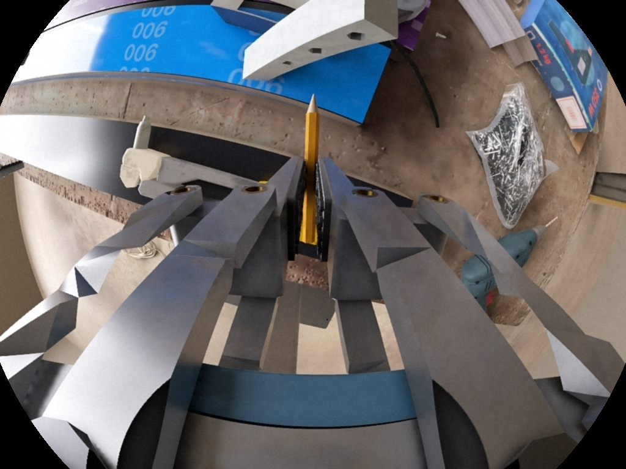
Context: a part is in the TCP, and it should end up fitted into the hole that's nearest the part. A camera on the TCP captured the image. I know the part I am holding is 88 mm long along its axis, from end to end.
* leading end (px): (313, 94)
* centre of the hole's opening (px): (316, 50)
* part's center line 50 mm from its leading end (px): (310, 178)
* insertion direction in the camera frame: [0.06, -0.92, -0.40]
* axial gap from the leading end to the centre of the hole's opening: 28.6 mm
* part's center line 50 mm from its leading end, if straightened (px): (309, 177)
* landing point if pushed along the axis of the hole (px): (316, 49)

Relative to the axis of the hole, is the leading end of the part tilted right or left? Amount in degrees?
left, 1°

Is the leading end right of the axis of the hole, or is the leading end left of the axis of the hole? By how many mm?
left, 0.2 mm

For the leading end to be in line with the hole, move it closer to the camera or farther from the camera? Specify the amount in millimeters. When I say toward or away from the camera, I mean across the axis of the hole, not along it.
farther, 1.8 mm

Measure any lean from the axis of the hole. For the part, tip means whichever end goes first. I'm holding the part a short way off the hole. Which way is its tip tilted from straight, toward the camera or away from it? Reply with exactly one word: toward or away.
away

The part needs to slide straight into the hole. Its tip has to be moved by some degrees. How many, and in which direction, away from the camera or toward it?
5 degrees, toward the camera.
